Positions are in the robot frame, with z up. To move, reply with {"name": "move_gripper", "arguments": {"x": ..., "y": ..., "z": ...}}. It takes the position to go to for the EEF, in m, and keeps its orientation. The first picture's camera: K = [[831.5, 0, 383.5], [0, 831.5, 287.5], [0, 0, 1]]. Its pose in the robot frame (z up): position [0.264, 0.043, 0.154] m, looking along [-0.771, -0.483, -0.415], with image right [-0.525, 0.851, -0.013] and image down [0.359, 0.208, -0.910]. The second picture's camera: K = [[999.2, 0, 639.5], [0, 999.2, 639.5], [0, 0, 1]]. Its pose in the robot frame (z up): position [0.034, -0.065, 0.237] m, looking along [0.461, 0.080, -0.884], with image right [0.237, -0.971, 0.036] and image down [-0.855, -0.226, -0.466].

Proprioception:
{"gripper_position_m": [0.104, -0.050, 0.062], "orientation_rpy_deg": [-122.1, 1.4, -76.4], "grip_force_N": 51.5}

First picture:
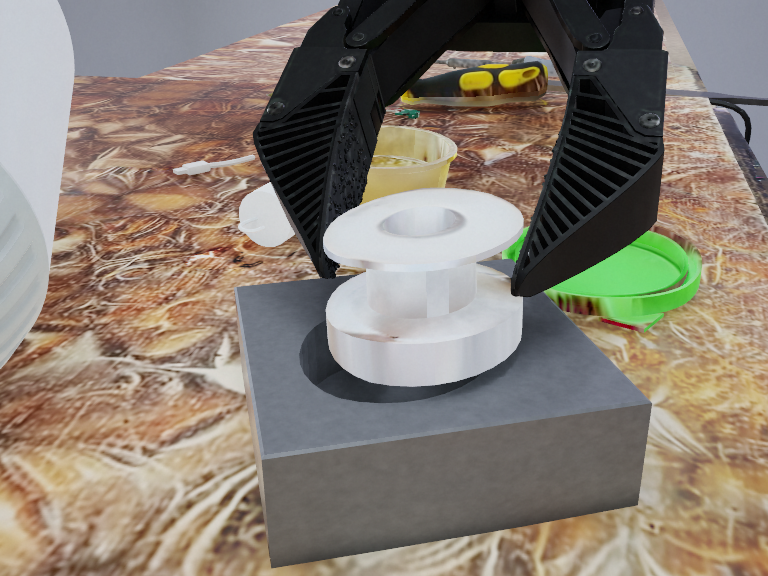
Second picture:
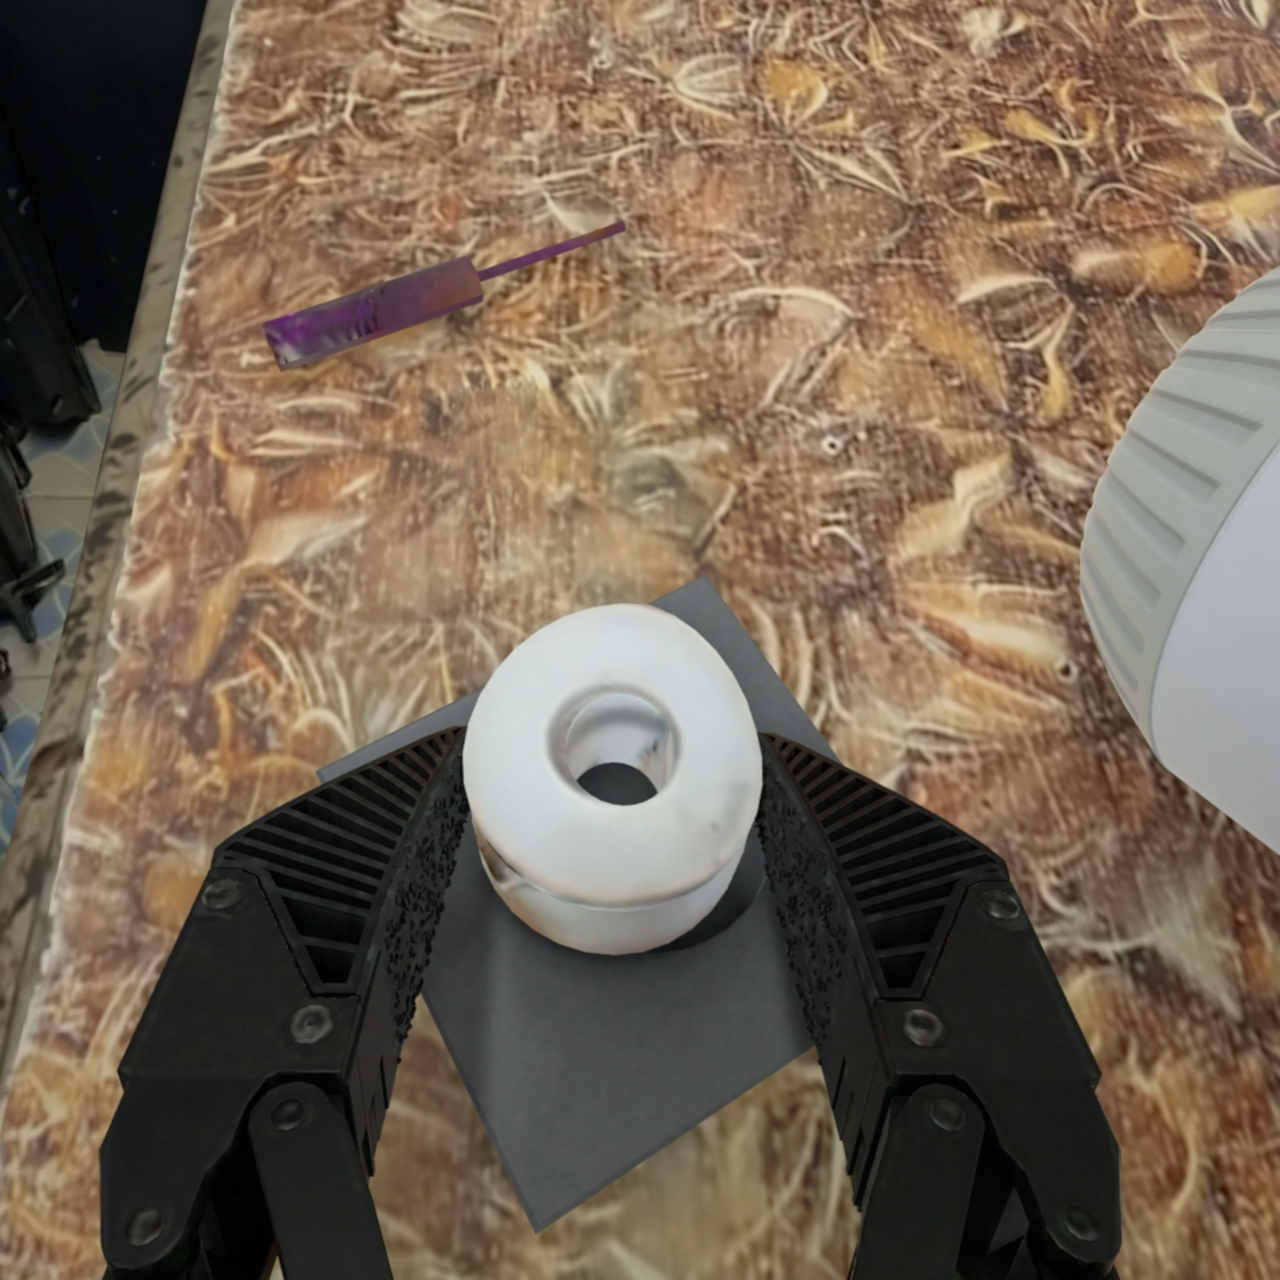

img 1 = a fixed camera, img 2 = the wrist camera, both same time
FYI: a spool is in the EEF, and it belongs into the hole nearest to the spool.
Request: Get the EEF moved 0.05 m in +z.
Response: {"name": "move_gripper", "arguments": {"x": 0.104, "y": -0.050, "z": 0.112}}
